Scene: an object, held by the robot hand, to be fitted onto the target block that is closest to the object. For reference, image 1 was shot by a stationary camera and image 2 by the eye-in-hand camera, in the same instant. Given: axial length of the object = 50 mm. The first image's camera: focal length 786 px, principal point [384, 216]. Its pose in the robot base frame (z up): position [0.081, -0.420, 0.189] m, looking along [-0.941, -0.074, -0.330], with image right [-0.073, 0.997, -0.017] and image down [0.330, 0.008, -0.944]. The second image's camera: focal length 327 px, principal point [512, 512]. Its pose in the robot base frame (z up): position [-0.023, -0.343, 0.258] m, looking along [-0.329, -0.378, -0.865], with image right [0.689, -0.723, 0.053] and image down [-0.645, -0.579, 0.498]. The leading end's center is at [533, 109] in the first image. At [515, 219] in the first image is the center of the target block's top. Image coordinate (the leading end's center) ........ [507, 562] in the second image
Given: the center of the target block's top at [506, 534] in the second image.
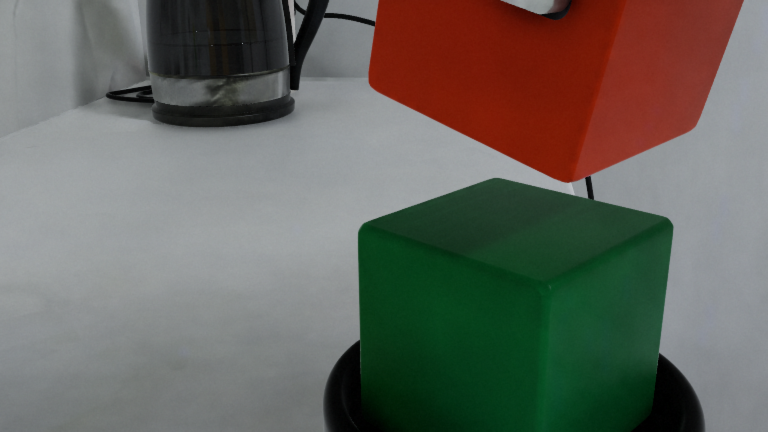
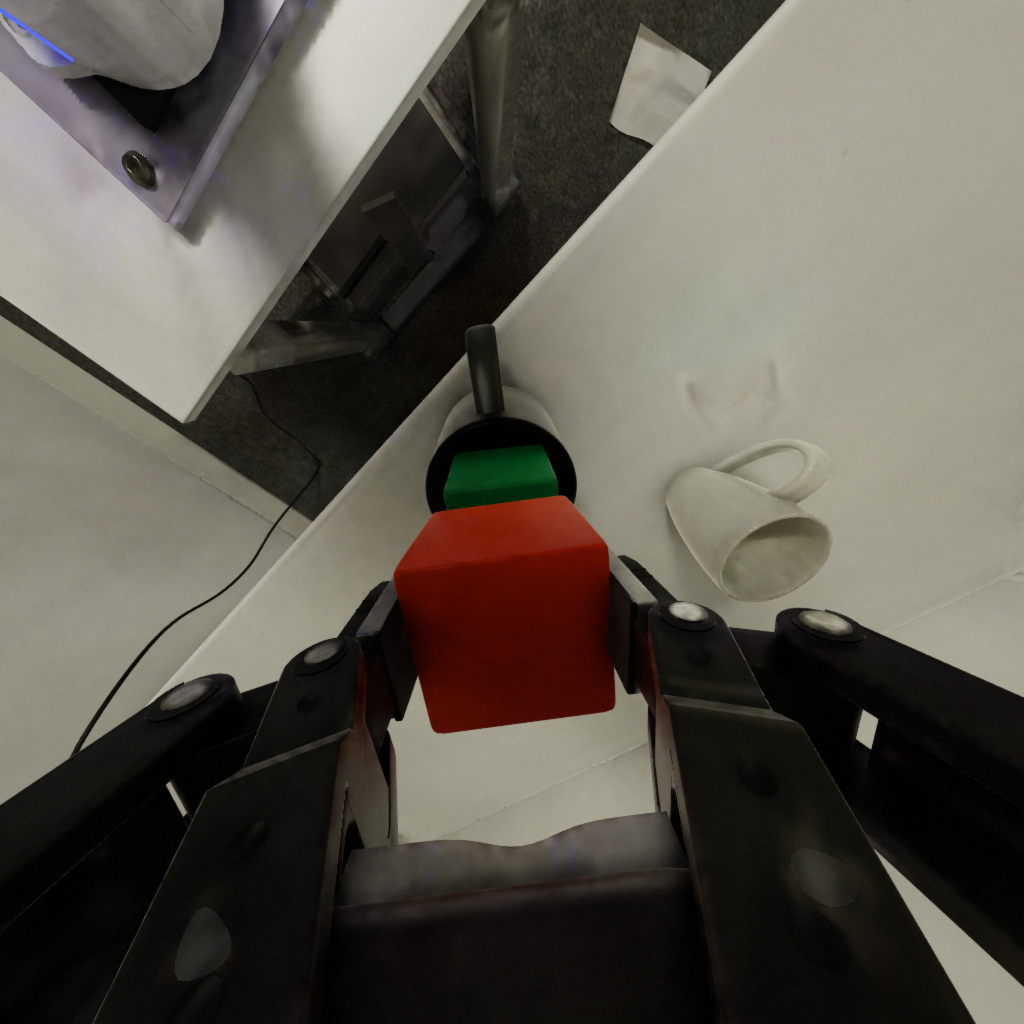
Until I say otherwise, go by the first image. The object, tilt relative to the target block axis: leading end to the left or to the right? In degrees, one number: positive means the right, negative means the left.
-11
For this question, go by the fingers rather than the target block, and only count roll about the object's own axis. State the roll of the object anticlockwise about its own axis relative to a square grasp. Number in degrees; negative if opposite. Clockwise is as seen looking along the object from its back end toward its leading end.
1
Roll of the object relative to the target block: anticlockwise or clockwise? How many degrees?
anticlockwise, 1 degree
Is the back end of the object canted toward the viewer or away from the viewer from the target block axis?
toward
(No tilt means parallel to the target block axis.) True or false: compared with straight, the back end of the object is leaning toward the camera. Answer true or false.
true
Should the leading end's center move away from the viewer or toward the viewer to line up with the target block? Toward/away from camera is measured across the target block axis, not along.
away
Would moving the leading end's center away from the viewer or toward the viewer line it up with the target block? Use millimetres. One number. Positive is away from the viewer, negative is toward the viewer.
1.8
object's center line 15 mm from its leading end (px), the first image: [551, 37]
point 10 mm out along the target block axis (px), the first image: [517, 175]
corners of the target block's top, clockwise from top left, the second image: [441, 492], [558, 479], [560, 569], [461, 580]
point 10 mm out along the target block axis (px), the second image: [507, 546]
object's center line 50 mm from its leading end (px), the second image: [513, 649]
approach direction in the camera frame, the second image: [-0.05, -0.50, 0.87]
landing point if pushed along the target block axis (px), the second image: [505, 528]
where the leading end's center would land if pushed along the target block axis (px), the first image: [528, 223]
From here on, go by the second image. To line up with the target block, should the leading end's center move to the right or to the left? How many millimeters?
right, 0.1 mm
